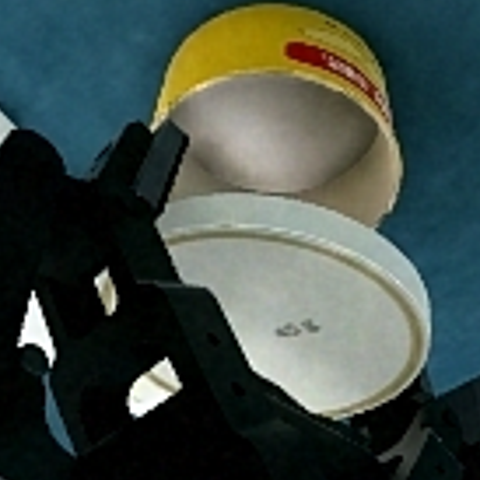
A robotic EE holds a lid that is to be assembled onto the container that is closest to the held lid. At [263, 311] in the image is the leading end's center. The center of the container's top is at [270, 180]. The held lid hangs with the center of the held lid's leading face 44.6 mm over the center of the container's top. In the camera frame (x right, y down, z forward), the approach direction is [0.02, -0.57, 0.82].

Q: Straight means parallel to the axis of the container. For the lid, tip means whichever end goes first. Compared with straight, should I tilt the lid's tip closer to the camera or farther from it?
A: Farther from the camera.
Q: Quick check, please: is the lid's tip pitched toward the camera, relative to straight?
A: Yes
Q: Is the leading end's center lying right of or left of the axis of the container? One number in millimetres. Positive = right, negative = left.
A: -0.2
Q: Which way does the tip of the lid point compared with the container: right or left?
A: Right
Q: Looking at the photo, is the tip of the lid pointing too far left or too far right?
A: It's pointing too far right.
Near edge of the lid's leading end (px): [268, 194]
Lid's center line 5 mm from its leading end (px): [260, 328]
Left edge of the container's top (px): [140, 172]
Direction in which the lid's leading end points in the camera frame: [0.11, -0.58, 0.80]
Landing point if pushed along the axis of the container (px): [269, 184]
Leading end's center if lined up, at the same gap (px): [264, 307]
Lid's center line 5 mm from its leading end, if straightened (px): [262, 328]
